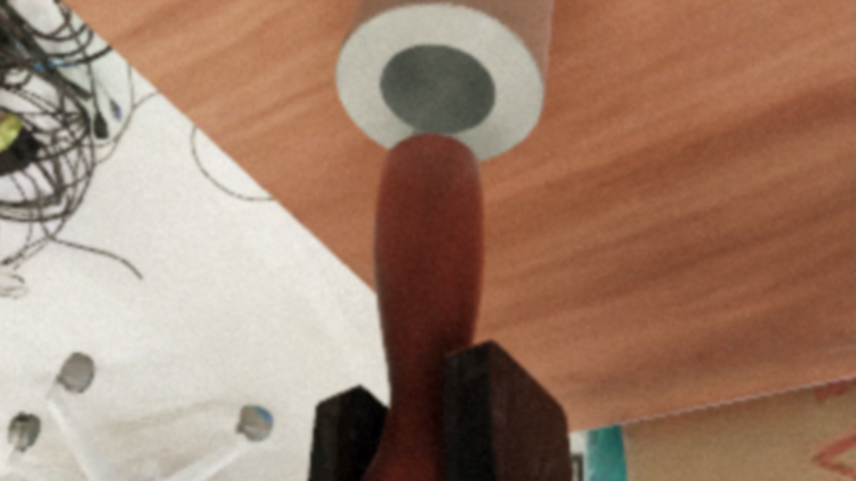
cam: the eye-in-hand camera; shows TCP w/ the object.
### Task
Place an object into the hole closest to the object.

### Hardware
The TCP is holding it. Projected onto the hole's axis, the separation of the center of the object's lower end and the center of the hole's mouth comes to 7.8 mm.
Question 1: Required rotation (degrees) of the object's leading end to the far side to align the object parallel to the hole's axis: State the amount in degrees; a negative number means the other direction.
-3
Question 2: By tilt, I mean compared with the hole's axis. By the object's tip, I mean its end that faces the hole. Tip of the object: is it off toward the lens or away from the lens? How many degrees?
Away from the lens, 3°
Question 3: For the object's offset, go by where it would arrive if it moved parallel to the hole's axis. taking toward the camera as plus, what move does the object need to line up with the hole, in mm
+11.5 mm
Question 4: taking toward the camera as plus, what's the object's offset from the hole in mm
-11.5 mm
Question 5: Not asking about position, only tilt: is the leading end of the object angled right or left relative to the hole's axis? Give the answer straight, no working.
Left
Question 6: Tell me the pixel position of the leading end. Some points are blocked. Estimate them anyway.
[430, 169]
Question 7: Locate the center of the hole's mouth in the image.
[437, 90]
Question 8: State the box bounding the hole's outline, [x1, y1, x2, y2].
[380, 44, 495, 133]
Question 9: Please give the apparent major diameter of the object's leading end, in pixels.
100 px
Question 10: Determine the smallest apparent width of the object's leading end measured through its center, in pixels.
73 px
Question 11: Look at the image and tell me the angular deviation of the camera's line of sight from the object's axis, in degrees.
43 deg
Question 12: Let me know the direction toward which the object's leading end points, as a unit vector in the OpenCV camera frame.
[0.06, -0.66, 0.75]
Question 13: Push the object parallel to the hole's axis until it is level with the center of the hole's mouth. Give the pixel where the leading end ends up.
[436, 139]
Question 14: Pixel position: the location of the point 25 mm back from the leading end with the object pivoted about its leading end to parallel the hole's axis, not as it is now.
[407, 280]
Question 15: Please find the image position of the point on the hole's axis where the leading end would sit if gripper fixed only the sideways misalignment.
[430, 120]
